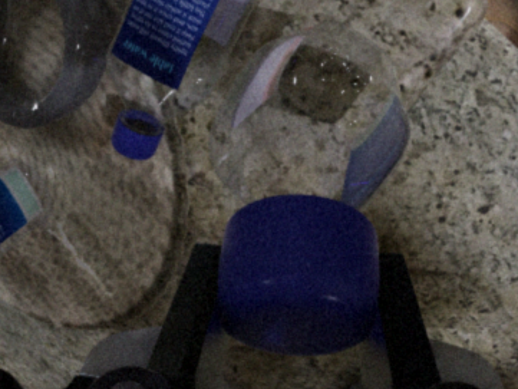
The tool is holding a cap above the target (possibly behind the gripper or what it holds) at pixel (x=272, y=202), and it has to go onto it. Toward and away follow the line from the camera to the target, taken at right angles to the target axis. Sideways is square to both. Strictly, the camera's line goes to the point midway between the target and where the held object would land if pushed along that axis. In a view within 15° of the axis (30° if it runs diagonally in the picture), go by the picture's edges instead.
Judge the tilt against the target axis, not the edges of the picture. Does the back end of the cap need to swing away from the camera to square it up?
No
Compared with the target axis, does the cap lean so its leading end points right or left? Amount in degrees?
15° left
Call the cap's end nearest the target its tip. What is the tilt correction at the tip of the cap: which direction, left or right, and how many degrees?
Right, 15°
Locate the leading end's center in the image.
(300, 243)
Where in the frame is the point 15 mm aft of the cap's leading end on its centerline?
(297, 309)
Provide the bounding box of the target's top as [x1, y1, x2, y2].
[221, 151, 325, 248]
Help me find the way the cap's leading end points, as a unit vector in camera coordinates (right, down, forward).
[0.05, -0.75, 0.66]
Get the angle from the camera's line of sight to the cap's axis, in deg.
56
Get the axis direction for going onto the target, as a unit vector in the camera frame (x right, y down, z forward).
[0.18, -0.41, 0.90]
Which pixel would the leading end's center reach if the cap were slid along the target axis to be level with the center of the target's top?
(311, 209)
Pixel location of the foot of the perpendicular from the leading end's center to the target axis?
(255, 234)
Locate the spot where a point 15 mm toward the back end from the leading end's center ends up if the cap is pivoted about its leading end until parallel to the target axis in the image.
(285, 286)
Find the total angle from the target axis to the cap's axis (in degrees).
25
